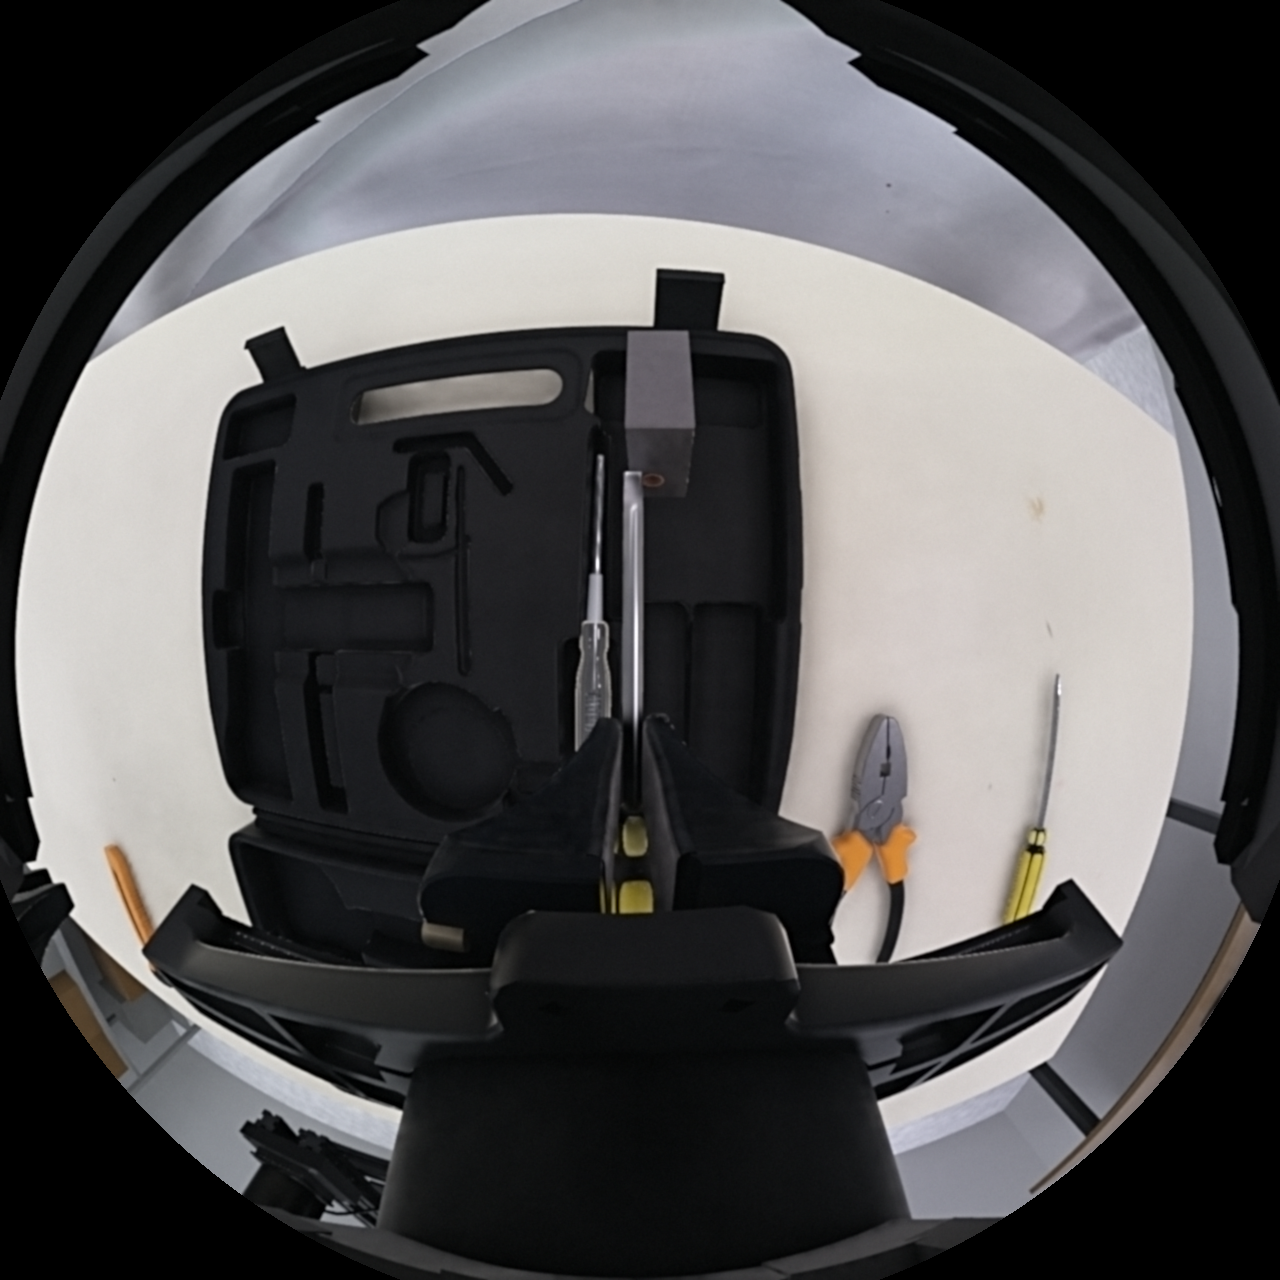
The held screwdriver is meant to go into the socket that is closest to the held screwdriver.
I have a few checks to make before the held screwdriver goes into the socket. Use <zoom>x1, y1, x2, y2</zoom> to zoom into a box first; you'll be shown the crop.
<zoom>550, 420, 700, 570</zoom>
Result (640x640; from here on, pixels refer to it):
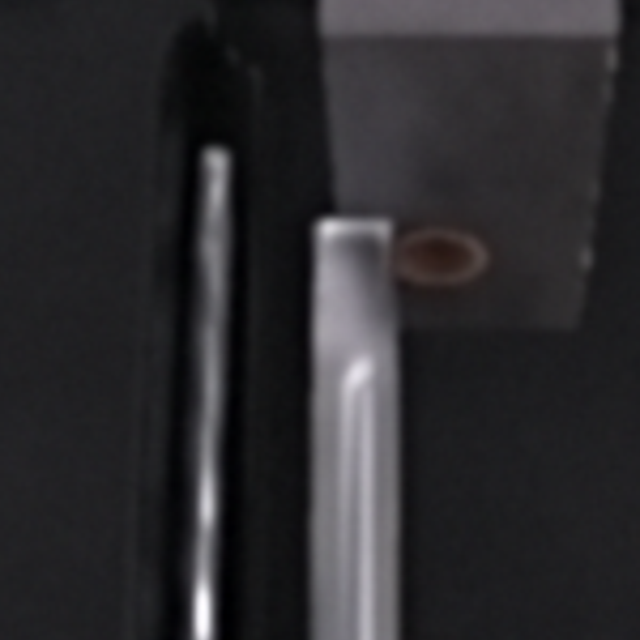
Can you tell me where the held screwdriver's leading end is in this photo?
(356, 225)
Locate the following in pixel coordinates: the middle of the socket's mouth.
(436, 257)
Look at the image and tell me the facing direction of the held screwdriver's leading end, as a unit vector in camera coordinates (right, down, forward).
[0.00, -1.00, 0.03]
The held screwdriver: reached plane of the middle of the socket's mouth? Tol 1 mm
Yes
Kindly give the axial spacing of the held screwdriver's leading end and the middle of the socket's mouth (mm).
0
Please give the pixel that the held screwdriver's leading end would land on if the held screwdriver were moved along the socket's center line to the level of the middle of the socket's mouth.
(356, 219)
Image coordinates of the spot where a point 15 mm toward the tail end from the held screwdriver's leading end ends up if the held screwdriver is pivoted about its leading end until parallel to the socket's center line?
(353, 433)
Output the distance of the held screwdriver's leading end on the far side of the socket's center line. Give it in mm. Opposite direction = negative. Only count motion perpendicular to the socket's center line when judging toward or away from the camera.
-5
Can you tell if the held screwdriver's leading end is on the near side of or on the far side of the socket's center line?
Near side
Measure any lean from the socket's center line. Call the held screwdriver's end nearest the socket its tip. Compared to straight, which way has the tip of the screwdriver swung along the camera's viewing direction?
Toward the camera
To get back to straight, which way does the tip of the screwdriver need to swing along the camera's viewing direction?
Away from the camera
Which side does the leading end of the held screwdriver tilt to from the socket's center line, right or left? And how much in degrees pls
0°
